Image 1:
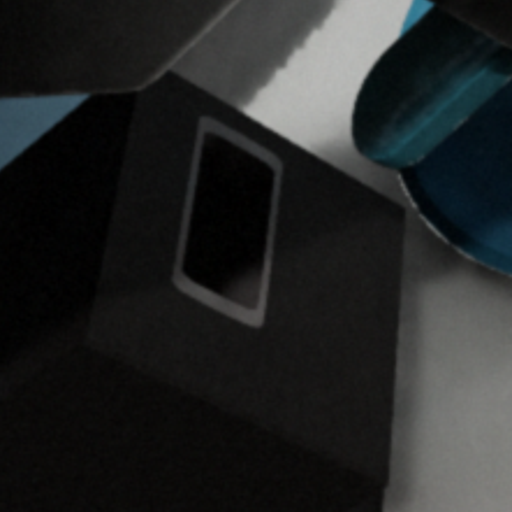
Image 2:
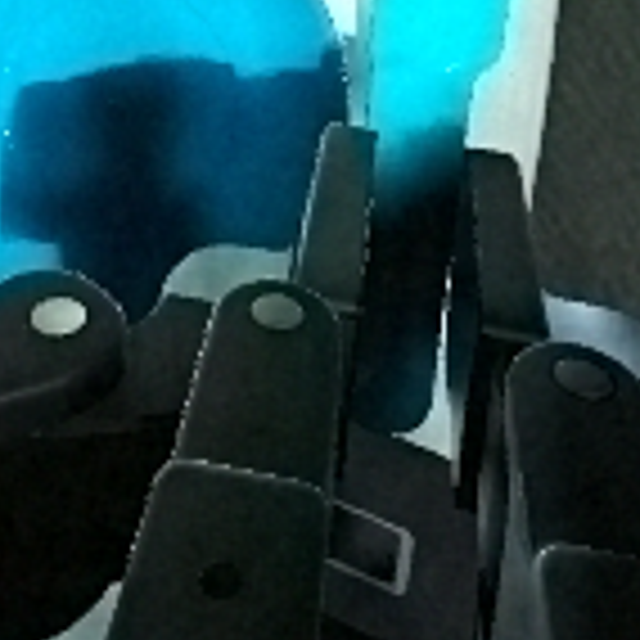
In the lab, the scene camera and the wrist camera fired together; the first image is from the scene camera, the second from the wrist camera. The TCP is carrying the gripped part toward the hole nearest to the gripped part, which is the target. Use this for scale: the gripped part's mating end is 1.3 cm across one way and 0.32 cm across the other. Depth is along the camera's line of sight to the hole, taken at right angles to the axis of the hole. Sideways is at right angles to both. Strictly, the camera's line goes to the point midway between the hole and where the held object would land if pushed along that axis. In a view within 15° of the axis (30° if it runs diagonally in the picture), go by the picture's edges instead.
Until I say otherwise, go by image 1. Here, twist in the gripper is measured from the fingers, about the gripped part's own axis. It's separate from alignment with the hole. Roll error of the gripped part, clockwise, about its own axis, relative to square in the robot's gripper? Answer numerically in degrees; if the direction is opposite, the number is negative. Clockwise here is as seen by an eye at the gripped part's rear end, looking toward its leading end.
1
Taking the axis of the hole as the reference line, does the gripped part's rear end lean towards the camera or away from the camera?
Away
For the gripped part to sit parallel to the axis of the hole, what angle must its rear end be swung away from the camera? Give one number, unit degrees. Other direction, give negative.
-8
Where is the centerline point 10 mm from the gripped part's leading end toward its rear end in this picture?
(432, 76)
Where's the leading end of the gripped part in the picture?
(362, 142)
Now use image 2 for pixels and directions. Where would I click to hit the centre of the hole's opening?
(335, 531)
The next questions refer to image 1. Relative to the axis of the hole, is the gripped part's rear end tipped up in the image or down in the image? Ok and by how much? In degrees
6 degrees up
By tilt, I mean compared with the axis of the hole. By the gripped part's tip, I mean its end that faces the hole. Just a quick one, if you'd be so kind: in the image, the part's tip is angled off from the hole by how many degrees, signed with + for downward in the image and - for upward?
+6°
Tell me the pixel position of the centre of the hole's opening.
(230, 219)
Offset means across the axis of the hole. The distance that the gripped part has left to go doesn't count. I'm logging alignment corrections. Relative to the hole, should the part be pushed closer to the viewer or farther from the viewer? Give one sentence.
It should be pushed farther from the viewer.
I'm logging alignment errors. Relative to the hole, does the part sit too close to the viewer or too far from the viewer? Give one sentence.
It sits too close to the viewer.
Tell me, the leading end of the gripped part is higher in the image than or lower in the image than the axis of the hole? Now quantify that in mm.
1.5 mm lower
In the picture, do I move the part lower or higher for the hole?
Move it higher in the picture.
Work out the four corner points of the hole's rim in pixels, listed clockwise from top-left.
(205, 127), (276, 167), (257, 315), (180, 275)
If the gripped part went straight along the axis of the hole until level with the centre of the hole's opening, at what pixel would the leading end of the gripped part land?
(235, 234)
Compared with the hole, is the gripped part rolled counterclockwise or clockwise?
Counterclockwise
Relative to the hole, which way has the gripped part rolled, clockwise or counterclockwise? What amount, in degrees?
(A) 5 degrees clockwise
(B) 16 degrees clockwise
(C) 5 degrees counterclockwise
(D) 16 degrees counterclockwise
C
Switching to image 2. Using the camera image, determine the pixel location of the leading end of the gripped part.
(380, 428)
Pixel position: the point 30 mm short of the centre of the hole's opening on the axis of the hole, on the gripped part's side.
(390, 363)
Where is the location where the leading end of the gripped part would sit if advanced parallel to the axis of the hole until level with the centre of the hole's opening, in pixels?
(346, 531)
